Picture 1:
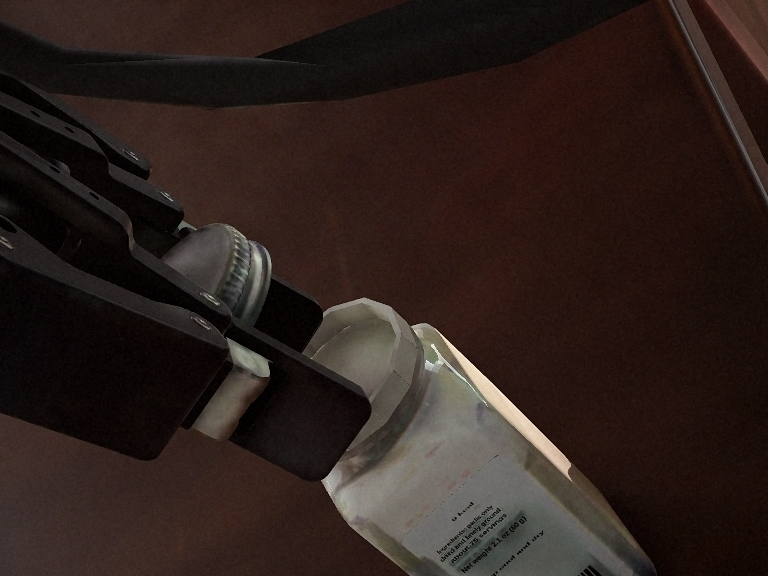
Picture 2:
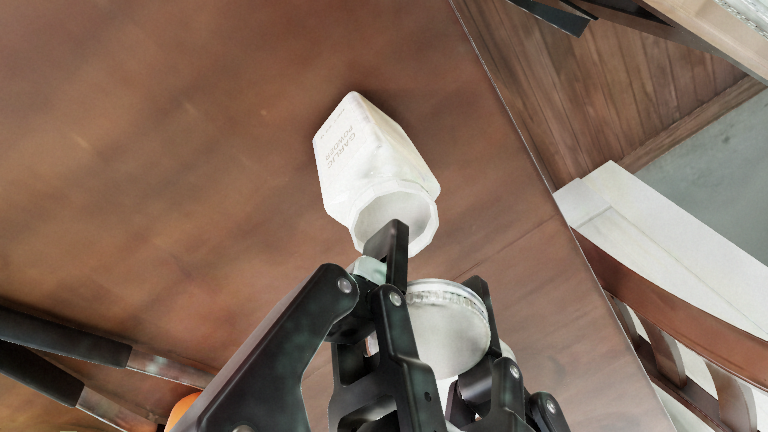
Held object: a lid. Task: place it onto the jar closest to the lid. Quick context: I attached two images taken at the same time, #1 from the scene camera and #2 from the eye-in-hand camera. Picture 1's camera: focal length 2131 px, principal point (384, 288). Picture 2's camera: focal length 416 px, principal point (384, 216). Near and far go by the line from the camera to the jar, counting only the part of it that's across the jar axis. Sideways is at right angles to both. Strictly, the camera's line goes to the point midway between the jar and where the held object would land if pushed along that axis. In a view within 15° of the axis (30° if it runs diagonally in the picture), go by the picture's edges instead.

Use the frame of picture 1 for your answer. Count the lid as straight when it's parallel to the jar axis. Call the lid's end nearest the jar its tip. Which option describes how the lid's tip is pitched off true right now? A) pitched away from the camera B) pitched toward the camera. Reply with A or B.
B
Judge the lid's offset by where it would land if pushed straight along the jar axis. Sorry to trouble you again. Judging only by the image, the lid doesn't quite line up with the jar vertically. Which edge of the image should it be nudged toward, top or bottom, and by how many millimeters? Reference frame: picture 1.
Top, 13 mm
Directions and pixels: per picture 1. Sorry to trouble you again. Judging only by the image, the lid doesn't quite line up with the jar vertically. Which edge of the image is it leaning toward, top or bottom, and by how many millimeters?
Bottom, 13 mm
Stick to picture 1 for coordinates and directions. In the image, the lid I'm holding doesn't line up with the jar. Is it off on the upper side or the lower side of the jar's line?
lower
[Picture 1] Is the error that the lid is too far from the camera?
No
